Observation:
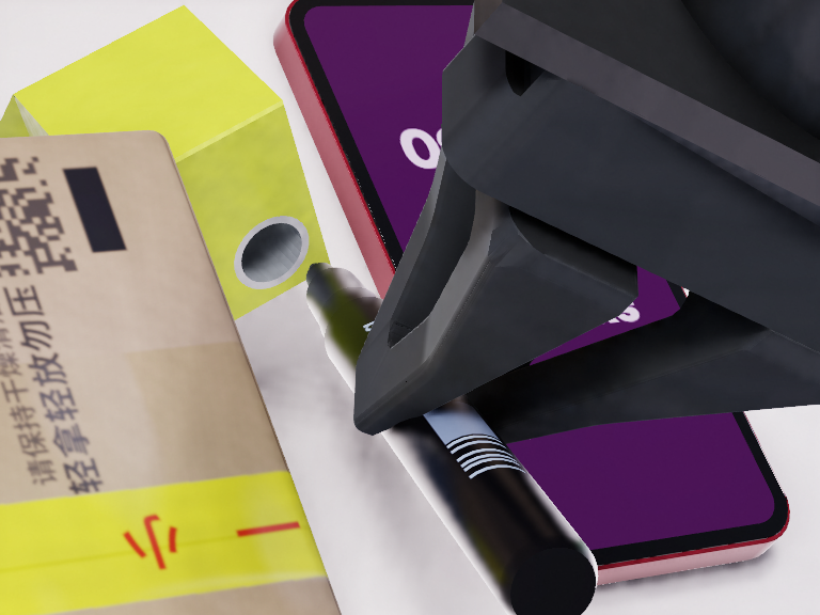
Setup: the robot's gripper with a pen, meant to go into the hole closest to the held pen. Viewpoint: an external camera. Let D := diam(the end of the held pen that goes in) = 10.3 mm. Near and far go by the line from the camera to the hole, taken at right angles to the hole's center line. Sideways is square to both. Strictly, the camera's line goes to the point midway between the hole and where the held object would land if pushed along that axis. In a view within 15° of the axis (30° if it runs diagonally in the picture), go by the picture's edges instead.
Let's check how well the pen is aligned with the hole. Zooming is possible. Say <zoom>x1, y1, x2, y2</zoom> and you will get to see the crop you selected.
<zoom>210, 180, 490, 460</zoom>
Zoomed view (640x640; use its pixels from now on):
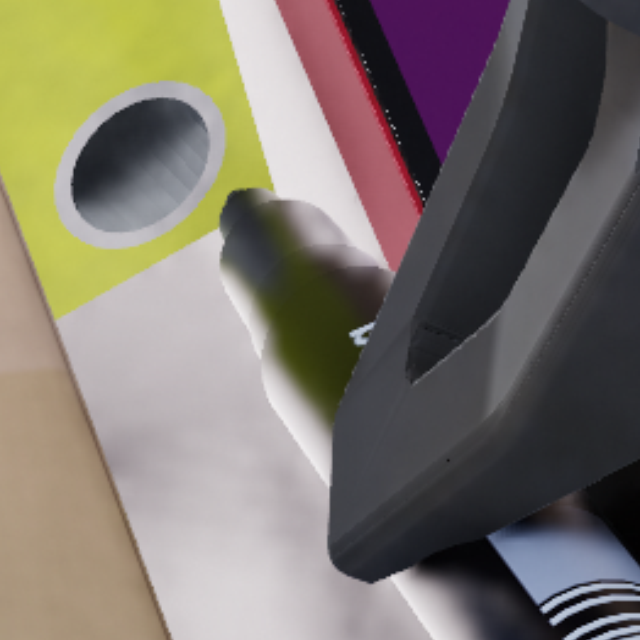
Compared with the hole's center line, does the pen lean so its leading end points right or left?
Right
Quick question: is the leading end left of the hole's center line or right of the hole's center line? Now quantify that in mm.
3.7 mm right
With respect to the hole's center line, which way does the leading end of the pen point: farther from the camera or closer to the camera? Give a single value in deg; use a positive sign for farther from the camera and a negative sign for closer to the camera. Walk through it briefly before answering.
If it were straight, the pen would be seen about 45° from end-on
It's seen about 23° from end-on
Its back end leans 45 - 23 = 22° closer to the camera, so its leading end points farther from the camera
Answer: 22
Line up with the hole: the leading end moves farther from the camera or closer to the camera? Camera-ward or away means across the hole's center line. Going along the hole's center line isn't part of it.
Closer
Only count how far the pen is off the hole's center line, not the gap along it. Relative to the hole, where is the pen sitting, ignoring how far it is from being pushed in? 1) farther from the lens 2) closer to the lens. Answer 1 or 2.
1
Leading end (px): (236, 198)
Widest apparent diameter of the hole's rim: 157 px
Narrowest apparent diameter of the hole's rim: 113 px
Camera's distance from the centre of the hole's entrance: 43.5 cm
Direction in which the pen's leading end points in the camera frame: [-0.27, -0.33, 0.90]
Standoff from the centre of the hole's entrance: 2.0 mm
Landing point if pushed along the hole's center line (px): (224, 186)
